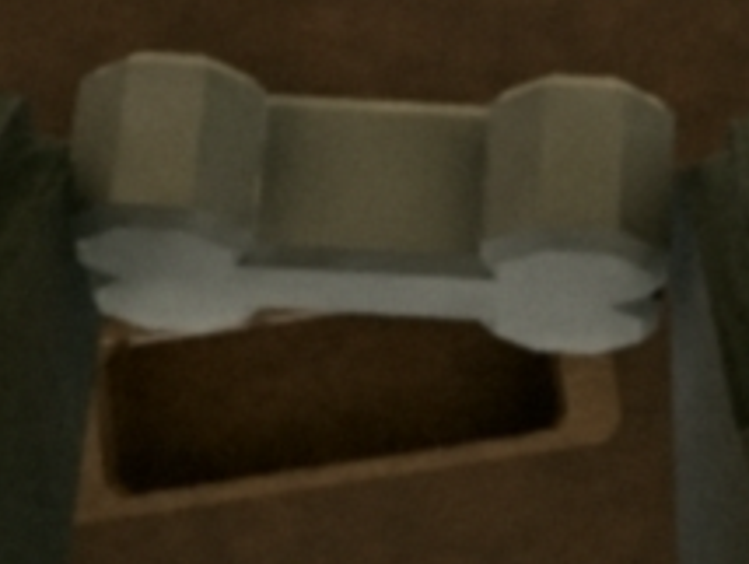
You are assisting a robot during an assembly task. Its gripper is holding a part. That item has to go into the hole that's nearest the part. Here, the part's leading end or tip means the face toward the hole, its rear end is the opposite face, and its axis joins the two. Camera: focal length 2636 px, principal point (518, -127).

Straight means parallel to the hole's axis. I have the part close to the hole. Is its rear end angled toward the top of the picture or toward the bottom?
Top

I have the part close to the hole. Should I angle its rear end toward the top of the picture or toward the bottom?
Bottom

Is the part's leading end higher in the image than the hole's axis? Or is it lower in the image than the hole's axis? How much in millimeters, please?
6.5 mm higher

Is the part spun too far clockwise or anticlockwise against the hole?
clockwise

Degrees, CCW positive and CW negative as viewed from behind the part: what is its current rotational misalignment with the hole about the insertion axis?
-12°

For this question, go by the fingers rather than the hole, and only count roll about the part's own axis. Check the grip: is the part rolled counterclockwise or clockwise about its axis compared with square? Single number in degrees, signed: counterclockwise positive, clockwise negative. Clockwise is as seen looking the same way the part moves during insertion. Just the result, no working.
-2

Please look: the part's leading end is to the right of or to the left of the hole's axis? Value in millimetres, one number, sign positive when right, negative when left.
3.5

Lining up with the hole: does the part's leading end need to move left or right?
left

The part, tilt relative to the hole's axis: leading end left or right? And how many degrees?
1° right
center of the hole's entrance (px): (329, 386)
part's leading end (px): (378, 264)
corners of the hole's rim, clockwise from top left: (87, 344), (547, 275), (570, 429), (106, 501)
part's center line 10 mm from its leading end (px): (373, 197)
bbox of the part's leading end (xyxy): [115, 170, 632, 361]
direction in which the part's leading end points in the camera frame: [-0.02, 0.49, 0.87]
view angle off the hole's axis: 1°

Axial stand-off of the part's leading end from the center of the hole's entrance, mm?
Can't tell exactly when looking along the axis: probably 34 to 54 mm. A look from the side would help.
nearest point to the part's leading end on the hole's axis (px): (315, 378)
